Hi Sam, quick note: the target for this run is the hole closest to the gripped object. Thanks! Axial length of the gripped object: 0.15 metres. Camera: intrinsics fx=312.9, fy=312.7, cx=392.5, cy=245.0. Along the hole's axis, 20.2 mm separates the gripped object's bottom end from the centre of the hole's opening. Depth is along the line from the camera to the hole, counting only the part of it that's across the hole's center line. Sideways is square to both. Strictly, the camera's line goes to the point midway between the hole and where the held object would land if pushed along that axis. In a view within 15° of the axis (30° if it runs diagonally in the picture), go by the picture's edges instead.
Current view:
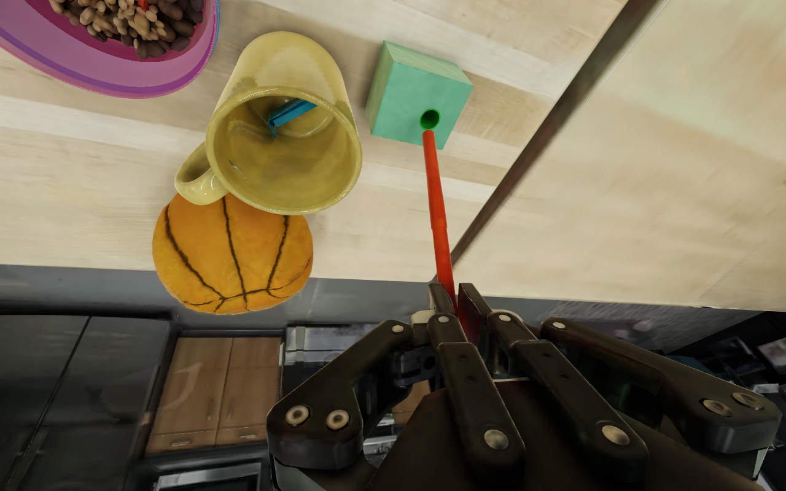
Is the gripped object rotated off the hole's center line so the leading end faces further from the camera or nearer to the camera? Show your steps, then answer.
Leading end at (428,135)
50 mm back along its center line: (434,187)
If it were straight, that would be at (447,176)
The difference has a component of 4.9 px further from the camera
At about 1.13 px/mm, that's 4.9 / 1.13 = 4.3 mm
Its rear end leans asin(4.3 / 50) = 5° that way, so its leading end points nearer to the camera
=> Nearer
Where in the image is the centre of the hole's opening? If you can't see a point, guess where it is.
(429,119)
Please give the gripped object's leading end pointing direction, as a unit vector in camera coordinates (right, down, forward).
[-0.03, -0.87, 0.50]
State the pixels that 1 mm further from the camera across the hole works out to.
1.1
